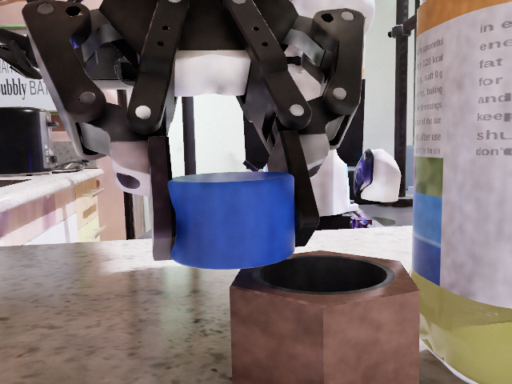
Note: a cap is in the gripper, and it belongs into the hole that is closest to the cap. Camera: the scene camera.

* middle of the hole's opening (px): [321, 272]
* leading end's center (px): [232, 253]
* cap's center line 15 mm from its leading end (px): [231, 209]
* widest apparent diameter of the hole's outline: 129 px
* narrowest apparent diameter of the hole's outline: 35 px
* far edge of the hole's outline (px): [316, 256]
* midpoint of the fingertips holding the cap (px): [236, 245]
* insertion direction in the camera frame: [0.02, 0.99, 0.11]
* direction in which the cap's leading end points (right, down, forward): [0.03, 0.99, 0.12]
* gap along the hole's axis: 0.0074 m
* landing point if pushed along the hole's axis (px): [233, 274]
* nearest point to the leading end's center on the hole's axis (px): [321, 250]
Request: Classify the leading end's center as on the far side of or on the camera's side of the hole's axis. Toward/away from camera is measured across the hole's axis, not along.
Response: camera's side
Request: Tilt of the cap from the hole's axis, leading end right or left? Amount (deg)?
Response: 0.5 deg right
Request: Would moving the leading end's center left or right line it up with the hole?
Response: right
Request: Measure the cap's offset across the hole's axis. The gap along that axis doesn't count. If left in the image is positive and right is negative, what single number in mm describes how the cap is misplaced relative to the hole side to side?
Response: +30.0 mm
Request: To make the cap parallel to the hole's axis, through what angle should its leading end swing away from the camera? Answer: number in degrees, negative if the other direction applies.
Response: -0.6
